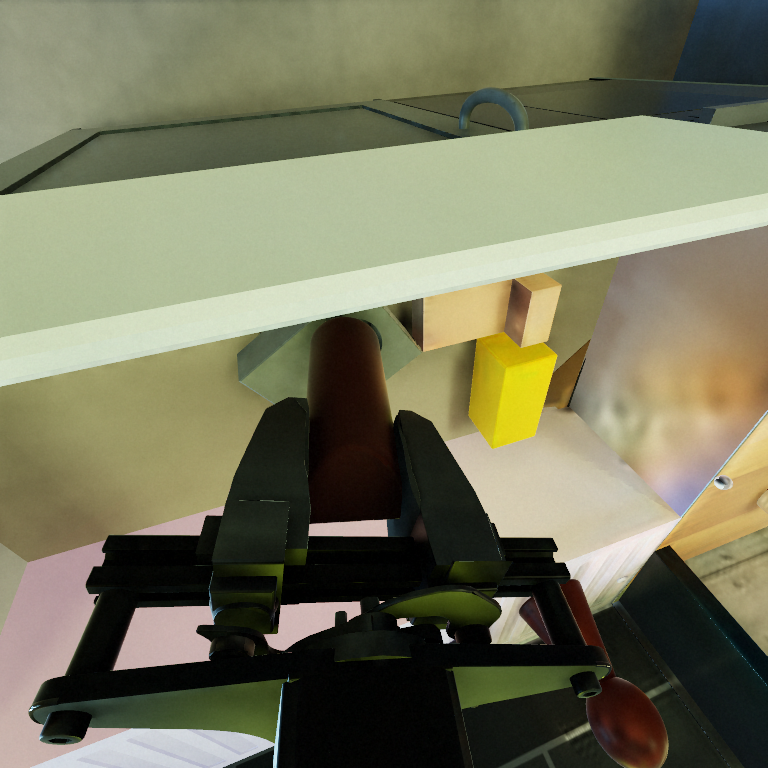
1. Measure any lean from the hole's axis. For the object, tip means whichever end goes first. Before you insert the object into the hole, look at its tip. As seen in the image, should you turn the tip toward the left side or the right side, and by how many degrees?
The left side, 11 degrees
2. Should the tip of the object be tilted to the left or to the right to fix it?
The tip should be tilted to the left.
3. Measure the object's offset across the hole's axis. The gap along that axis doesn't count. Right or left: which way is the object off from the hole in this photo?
It's off to the left.
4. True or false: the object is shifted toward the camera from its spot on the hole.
True
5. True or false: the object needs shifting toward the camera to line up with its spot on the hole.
False
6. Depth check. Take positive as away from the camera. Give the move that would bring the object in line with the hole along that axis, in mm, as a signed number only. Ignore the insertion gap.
+6.6
